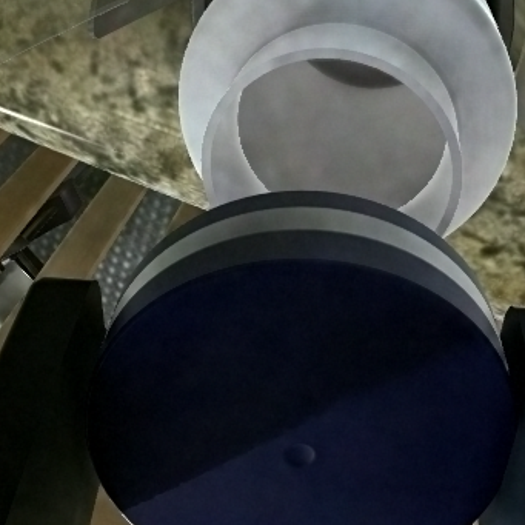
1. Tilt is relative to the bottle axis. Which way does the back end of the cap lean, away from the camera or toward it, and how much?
Toward the camera, 7 degrees.

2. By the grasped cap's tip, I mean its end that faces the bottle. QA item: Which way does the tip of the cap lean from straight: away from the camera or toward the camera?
The tip leans 7° away from the camera.

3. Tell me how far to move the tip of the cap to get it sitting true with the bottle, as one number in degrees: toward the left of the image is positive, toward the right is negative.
-6°

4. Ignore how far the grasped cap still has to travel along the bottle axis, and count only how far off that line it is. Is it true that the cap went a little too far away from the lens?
Yes

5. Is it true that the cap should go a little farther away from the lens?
No
